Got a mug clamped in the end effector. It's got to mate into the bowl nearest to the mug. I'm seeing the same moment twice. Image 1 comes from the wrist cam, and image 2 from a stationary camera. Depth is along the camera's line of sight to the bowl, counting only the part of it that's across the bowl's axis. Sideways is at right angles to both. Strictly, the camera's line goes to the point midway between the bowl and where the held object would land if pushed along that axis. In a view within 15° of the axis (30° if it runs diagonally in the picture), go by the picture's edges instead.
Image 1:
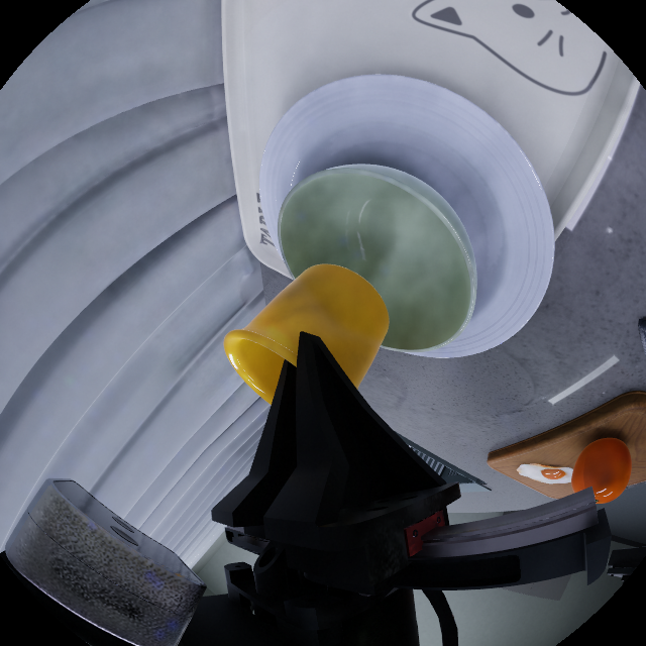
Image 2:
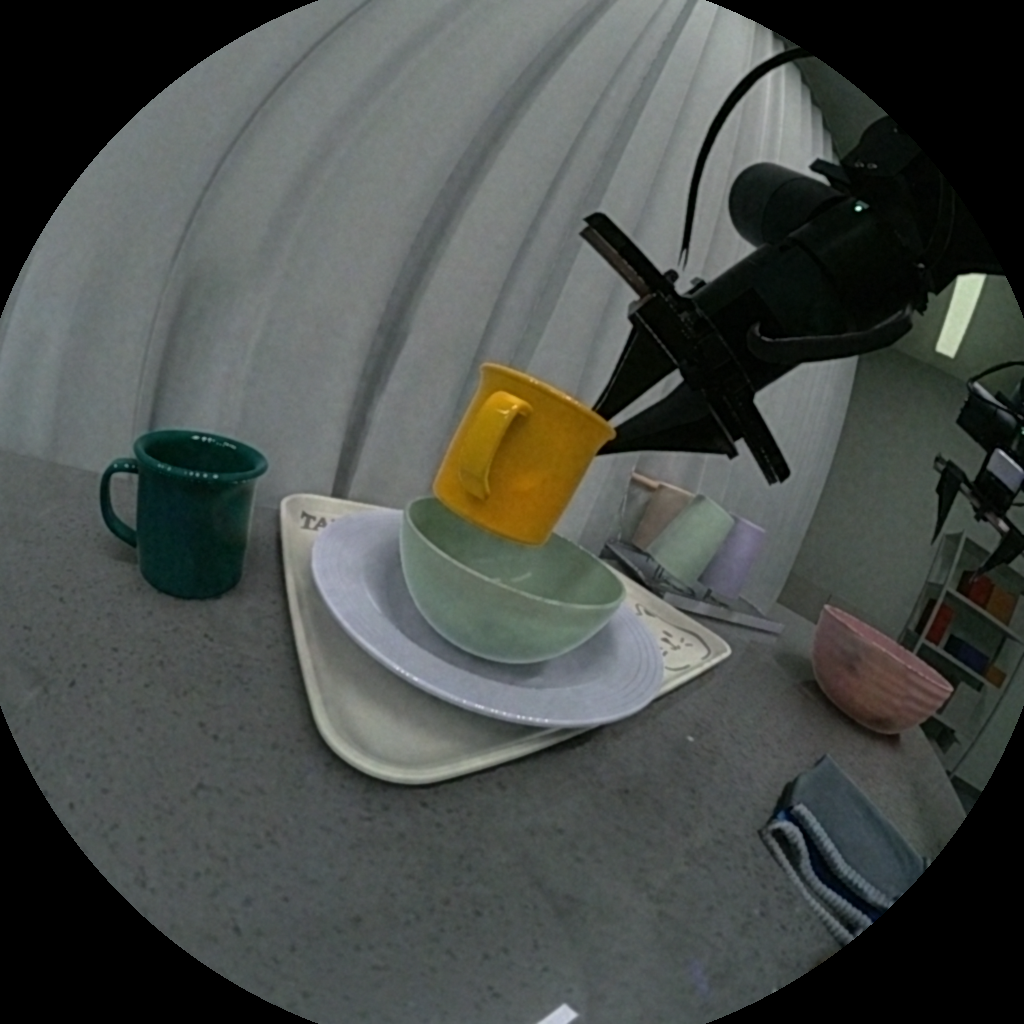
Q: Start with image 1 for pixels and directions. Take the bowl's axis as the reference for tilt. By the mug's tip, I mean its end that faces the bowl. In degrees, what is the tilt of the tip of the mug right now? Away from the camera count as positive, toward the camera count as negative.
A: +6°
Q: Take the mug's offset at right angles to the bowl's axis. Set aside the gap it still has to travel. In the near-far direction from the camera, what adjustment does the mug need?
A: Move it nearer the camera.
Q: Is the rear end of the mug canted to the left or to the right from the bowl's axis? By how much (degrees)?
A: 1 degree right
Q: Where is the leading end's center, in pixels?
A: (342, 306)
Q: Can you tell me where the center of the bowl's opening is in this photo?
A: (364, 276)
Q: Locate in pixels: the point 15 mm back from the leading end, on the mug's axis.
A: (330, 321)
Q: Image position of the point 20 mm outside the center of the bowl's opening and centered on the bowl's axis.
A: (347, 296)
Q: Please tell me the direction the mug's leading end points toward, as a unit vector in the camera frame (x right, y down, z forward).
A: [0.51, -0.65, 0.57]
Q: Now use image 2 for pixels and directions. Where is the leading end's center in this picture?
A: (488, 515)
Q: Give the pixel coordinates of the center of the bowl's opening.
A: (518, 543)
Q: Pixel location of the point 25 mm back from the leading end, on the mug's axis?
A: (509, 474)
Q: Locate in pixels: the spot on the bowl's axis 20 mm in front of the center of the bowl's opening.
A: (531, 512)
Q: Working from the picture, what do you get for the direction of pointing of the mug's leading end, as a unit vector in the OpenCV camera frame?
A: [-0.46, 0.87, 0.18]
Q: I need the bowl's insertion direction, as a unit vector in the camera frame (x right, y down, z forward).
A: [-0.36, 0.91, 0.20]
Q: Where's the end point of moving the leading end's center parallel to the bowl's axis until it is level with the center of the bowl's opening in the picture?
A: (481, 534)
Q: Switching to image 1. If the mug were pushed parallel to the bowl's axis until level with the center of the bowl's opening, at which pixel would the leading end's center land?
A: (350, 295)
